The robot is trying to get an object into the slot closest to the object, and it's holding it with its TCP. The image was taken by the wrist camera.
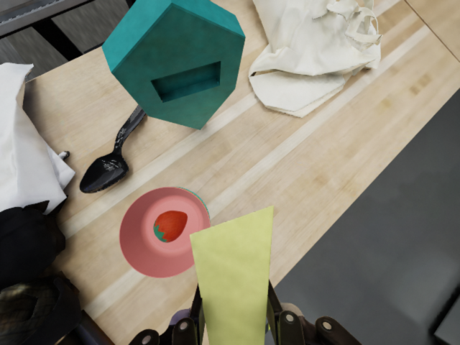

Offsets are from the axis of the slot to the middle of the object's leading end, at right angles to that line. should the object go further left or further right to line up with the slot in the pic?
further right
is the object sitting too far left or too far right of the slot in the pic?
too far left
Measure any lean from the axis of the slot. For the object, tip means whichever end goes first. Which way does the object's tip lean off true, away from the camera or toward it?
Away
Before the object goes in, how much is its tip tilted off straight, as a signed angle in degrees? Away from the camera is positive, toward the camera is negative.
+14°
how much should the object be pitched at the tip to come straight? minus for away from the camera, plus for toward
+14°
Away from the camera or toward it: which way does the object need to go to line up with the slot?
away
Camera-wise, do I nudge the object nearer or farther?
farther
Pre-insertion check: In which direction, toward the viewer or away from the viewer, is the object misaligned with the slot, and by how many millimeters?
Toward the viewer, 17.2 mm
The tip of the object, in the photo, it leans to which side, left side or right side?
right
